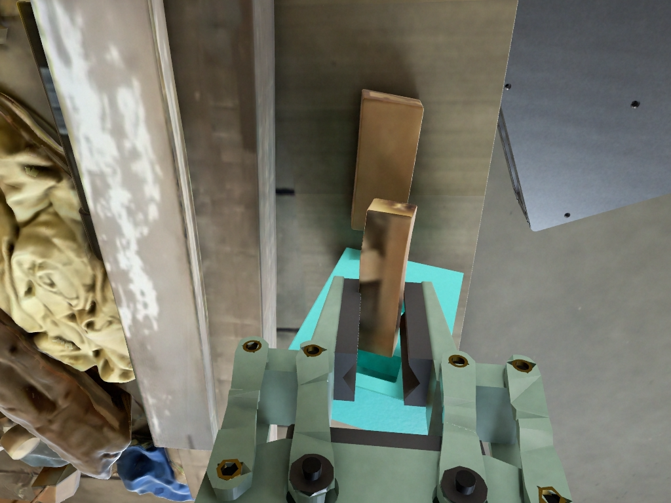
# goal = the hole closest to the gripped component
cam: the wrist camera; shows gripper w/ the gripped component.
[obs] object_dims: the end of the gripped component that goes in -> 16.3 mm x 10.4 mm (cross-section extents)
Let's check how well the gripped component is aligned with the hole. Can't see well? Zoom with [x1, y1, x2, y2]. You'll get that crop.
[280, 240, 500, 460]
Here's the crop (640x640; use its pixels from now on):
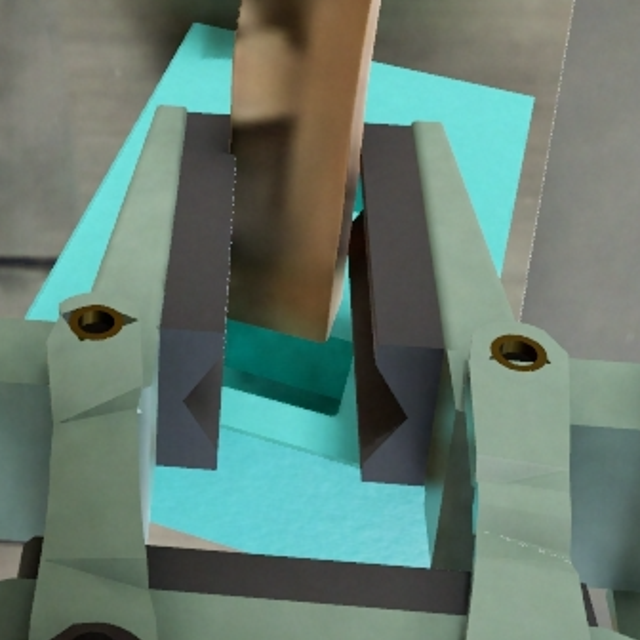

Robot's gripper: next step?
Roll the gripped component 2° counterclockwise, as seen from its back end. Shift the gripped component 2.7 mm toward the camera. Then push it straight in.

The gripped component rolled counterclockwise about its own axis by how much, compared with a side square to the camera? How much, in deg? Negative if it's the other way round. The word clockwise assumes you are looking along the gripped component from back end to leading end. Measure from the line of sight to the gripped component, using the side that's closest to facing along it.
-13

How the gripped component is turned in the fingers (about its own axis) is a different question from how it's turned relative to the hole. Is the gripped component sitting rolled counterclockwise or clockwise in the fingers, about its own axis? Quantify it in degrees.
16° clockwise
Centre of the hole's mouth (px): [278, 359]
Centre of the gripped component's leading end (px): [283, 311]
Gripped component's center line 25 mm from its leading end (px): [295, 187]
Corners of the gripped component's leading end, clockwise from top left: [244, 275], [343, 303], [325, 349], [223, 319]
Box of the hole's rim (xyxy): [195, 306, 358, 418]
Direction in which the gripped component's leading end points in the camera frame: [-0.01, 0.82, 0.57]
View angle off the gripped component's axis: 45°
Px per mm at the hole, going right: 6.5
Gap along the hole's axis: 7.9 mm
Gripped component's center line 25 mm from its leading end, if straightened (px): [299, 188]
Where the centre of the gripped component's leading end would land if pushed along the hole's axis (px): [279, 346]
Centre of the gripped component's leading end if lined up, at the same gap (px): [283, 324]
